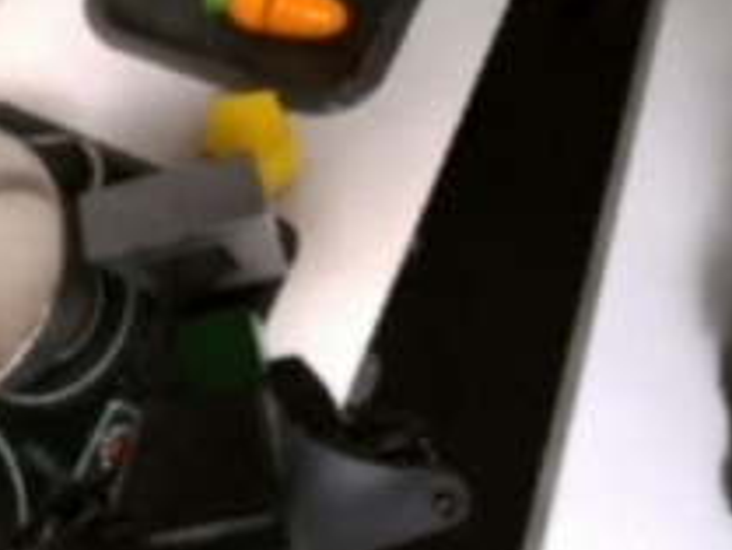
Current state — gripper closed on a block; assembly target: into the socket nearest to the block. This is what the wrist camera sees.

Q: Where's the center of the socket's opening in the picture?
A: [195, 267]

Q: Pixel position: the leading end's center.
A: [221, 322]

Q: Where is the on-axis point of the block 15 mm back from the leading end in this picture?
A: [230, 364]

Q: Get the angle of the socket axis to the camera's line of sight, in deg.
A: 77

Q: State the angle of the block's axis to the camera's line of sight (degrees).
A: 77

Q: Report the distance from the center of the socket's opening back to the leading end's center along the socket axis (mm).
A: 19.6

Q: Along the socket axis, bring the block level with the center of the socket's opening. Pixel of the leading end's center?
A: [210, 270]

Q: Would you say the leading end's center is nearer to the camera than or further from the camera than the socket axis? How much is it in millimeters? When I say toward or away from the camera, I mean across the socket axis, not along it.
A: Can't tell exactly from this view: somewhere between 4.0 mm further and 27.0 mm further. A closer look or another angle would help.

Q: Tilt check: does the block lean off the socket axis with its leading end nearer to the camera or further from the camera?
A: further

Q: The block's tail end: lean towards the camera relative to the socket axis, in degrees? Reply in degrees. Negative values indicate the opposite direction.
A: +5

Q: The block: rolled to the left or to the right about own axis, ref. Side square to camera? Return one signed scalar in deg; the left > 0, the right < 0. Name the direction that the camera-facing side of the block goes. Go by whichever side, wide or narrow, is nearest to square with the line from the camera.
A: +8

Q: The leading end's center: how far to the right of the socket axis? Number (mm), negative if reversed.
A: +5.2
